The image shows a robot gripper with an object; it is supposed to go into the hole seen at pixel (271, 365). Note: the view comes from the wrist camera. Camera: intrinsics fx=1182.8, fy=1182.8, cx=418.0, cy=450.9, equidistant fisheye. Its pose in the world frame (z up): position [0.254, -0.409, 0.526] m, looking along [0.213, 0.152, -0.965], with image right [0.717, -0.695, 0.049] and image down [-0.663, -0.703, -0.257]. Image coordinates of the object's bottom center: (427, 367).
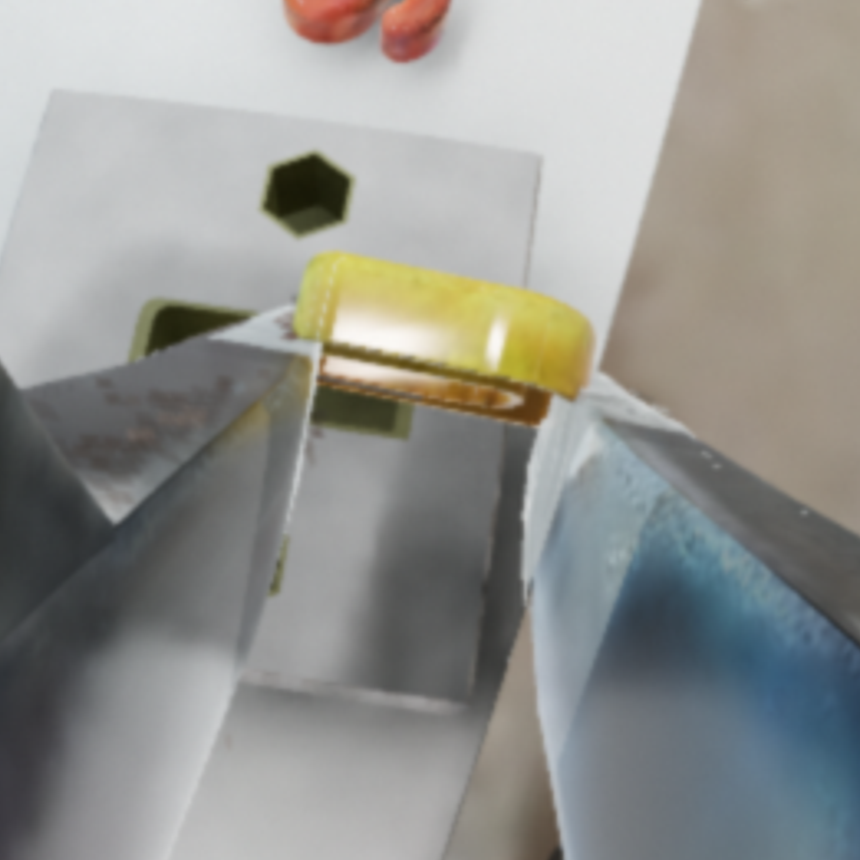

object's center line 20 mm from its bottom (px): (458, 318)
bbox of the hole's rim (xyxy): [135, 302, 408, 432]
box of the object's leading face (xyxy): [293, 304, 558, 430]
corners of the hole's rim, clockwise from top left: (156, 302), (408, 340), (393, 432), (135, 392)
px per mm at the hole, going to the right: 9.5
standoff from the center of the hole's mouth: 16.2 mm
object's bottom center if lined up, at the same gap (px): (259, 308)
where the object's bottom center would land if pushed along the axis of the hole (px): (418, 418)
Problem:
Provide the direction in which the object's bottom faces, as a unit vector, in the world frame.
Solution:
[0.06, 0.15, -0.99]
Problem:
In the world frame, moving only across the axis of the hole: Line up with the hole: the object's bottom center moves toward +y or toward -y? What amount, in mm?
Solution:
+y, 14.6 mm
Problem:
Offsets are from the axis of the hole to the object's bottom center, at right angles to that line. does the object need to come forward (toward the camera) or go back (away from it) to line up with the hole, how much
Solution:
back, 6.3 mm
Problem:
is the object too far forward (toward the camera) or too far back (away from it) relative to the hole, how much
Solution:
too far forward, 6.3 mm
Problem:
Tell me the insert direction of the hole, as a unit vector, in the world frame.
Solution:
[0.00, 0.00, -1.00]
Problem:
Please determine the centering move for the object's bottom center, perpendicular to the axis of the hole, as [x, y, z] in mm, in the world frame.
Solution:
[-7.2, 14.6, 0.0]
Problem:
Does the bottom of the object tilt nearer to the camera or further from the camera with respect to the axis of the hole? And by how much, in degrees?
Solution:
further, 9°
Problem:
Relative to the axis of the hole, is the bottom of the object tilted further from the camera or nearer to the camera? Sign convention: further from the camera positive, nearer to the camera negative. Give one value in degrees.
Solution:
+9
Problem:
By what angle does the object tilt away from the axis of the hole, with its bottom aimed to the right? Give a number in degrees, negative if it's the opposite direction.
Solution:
-3
